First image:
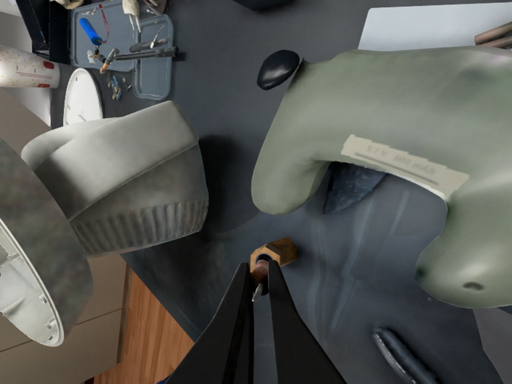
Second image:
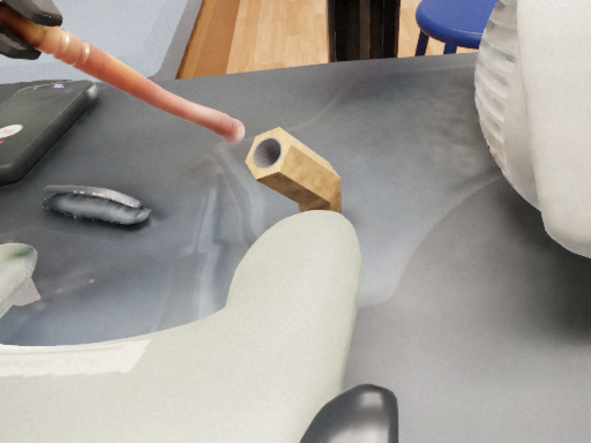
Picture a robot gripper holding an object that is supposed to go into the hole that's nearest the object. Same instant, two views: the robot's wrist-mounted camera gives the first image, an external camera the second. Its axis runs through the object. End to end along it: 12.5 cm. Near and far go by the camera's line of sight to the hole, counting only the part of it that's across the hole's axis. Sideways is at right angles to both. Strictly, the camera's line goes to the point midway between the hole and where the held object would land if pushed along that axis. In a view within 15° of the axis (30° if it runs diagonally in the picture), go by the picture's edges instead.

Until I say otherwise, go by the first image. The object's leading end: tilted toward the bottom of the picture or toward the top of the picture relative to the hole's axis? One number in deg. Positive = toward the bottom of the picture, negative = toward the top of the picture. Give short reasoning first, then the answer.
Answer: Leading end at x=263, y=268
50 mm back along its center line: x=262, y=274
If it were straight, that would be at x=257, y=282
The difference has a component of 8.3 px toward the top of the picture
At about 2.02 px/mm, that's 8.3 / 2.02 = 4.1 mm
Its tail end leans asin(4.1 / 50) = 5° that way, so its leading end points toward the bottom of the picture
Answer: 5

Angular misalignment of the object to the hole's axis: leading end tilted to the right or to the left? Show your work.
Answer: Leading end at x=263, y=268
50 mm back along its center line: x=262, y=274
If it were straight, that would be at x=257, y=282
The difference has a component of 4.7 px to the right
At about 1.97 px/mm, that's 4.7 / 1.97 = 2.4 mm
Its tail end leans asin(2.4 / 50) = 3° that way, so its leading end points to the left
Answer: left
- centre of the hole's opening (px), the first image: x=265, y=263
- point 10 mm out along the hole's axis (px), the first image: x=264, y=265
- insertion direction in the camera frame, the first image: [0.08, 0.09, 0.99]
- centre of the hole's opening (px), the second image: x=267, y=153
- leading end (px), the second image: x=236, y=133
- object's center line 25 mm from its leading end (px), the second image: x=190, y=110
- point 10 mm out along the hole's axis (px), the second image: x=252, y=143
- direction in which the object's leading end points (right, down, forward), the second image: [0.57, 0.20, 0.80]
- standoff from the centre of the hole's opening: 19.7 mm
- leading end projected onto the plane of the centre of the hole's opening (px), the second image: x=266, y=152
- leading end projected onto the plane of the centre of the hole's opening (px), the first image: x=265, y=264
